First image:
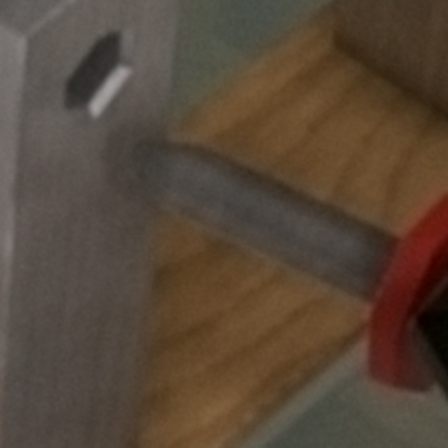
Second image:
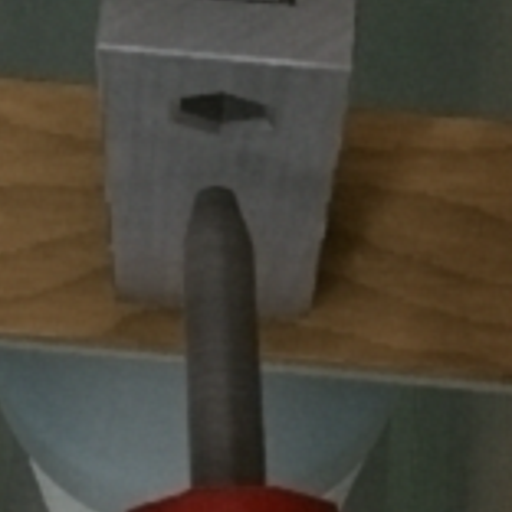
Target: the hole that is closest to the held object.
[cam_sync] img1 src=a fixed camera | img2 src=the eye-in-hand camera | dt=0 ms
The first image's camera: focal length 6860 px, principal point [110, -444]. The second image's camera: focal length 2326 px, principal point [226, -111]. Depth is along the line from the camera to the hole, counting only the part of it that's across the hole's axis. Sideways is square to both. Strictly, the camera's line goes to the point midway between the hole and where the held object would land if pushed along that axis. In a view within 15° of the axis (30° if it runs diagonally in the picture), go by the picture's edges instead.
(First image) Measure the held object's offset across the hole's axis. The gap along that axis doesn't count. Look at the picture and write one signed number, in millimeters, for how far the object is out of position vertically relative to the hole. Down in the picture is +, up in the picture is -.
+3.6 mm
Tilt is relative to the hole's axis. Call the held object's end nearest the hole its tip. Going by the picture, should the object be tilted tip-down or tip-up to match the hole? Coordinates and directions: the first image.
tip-up
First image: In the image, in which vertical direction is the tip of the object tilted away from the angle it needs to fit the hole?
Down
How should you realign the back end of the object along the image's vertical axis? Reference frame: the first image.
Tilt it down
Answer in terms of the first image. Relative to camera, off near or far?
Far
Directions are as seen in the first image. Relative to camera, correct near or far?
Near
